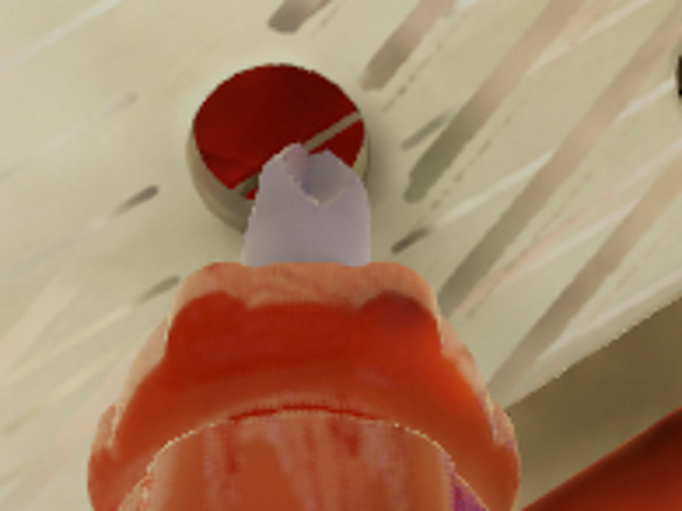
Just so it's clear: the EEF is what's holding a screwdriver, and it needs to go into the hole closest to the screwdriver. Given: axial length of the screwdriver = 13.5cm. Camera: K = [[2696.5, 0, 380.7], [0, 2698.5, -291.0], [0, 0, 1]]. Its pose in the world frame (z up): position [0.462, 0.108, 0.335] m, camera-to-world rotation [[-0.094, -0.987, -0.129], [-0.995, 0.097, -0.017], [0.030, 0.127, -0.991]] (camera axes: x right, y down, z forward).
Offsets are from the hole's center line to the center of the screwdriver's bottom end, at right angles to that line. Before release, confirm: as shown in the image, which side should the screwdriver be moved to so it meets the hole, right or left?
Left
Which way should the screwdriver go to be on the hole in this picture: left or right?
left
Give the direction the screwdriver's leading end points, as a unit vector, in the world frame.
[0.00, 0.00, -1.00]
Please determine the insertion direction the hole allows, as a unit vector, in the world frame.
[0.00, 0.00, -1.00]
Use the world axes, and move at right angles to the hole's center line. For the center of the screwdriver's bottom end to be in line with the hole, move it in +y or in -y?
+y
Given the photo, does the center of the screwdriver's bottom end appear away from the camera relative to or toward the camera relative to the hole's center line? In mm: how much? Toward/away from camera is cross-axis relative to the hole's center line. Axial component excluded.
away, 1.5 mm
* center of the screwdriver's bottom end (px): (305, 170)
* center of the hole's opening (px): (277, 152)
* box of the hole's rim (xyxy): [188, 65, 367, 238]
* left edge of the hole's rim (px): (187, 151)
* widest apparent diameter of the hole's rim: 180 px
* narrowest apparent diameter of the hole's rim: 172 px
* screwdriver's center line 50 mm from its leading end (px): (306, 405)
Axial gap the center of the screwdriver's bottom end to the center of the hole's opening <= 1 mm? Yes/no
yes
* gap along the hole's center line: 0.1 mm
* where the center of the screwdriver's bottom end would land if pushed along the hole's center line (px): (305, 170)
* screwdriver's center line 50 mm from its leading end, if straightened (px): (306, 404)
